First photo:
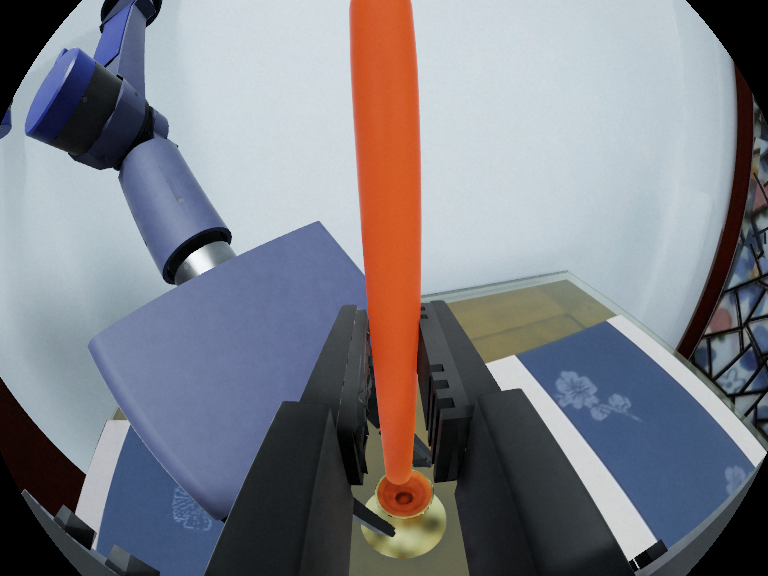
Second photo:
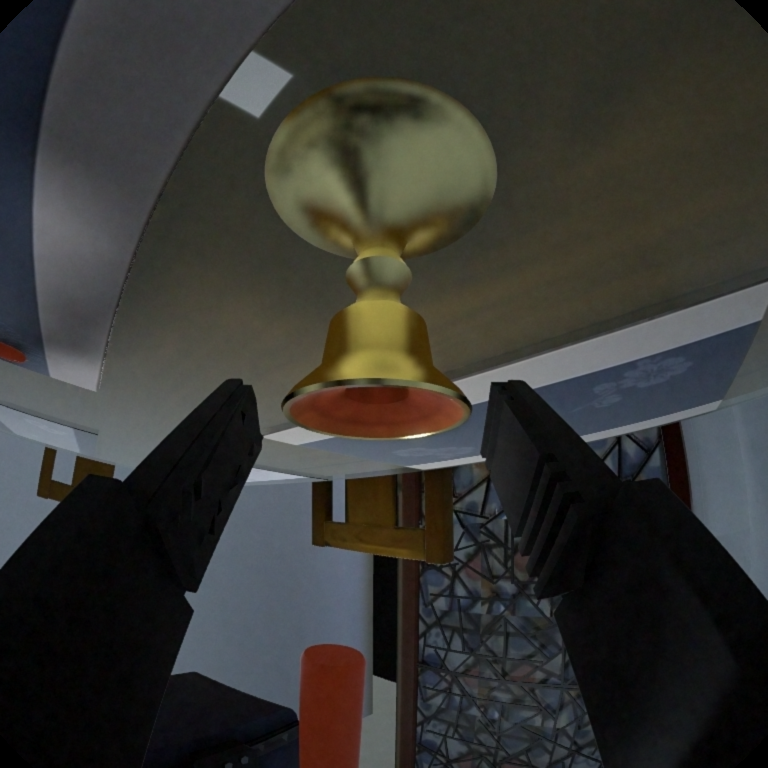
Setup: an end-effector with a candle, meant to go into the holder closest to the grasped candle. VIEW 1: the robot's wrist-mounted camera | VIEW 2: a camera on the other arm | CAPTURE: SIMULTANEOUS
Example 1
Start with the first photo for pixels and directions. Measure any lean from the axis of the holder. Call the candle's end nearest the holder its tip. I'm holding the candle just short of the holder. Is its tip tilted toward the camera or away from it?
Away from the camera.
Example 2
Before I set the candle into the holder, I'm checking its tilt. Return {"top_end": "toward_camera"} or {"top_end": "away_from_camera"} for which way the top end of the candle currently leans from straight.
{"top_end": "toward_camera"}
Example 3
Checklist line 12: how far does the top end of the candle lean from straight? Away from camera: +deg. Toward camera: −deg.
-3.7°
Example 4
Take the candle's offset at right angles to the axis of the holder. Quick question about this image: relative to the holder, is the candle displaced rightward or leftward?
It's displaced leftward.
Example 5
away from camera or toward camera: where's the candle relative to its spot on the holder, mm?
toward camera, 6.6 mm
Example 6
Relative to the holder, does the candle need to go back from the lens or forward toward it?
Back from the lens, 6.6 mm.
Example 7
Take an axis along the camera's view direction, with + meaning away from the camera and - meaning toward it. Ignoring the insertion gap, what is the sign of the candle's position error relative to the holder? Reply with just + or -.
-
